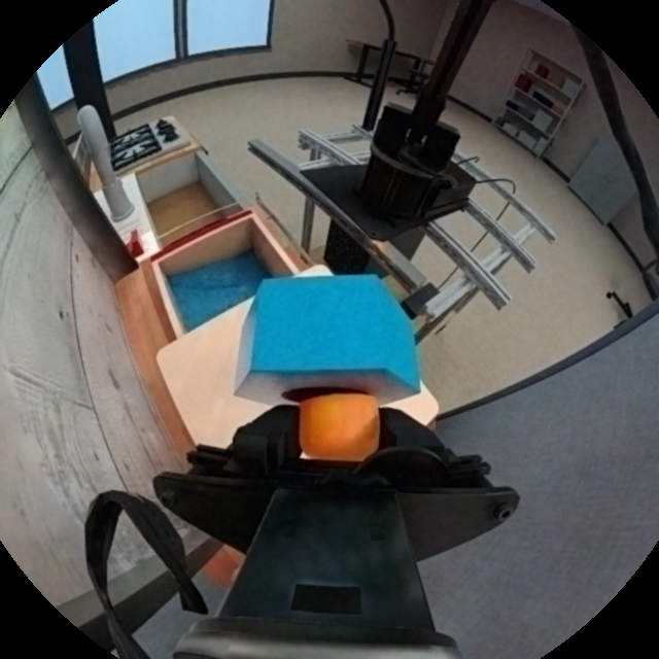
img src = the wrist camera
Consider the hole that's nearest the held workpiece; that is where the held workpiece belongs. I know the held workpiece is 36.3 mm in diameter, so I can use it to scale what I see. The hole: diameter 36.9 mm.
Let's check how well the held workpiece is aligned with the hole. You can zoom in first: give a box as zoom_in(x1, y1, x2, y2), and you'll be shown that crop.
zoom_in(230, 330, 410, 510)
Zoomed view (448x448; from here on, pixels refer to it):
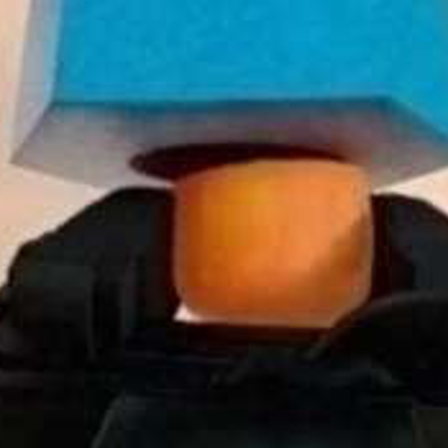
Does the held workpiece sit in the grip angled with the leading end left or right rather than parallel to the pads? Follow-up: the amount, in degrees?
left, 6.3°
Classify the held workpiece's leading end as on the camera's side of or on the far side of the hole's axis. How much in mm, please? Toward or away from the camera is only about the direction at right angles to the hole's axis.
Hard to tell from this view: somewhere between 6.0 mm to the camera's side and 4.0 mm to the far side. I'd look again from closer, or from another side.
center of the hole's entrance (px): (237, 169)
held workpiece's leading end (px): (268, 174)
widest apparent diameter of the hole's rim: 197 px
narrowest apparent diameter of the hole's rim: 43 px
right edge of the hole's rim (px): (335, 167)
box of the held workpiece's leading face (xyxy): [174, 152, 361, 191]
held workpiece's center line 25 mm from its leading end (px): (277, 309)
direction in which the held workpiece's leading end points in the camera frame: [-0.06, -0.89, 0.44]
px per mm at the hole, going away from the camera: 1.1
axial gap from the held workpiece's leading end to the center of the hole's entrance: 1.5 mm
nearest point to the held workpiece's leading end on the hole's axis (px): (237, 176)
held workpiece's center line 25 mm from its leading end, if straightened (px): (269, 309)
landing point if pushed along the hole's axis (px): (268, 166)
